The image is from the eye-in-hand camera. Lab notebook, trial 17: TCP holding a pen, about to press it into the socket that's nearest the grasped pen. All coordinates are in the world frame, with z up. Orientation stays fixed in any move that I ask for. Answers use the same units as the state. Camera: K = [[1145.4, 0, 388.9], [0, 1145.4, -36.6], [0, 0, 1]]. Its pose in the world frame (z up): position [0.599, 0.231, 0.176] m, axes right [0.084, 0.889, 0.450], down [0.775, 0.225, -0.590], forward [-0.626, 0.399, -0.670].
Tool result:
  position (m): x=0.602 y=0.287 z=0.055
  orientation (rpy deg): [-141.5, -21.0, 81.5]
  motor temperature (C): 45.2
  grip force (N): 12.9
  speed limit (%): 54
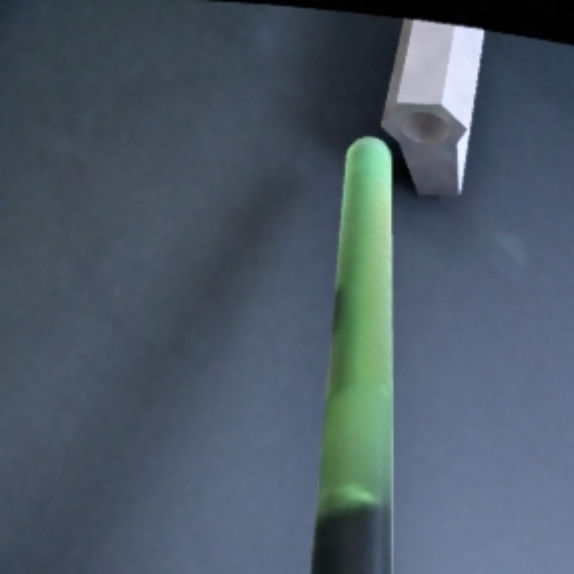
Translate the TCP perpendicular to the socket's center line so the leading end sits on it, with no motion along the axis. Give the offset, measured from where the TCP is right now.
x=0.002 y=0.008 z=0.003
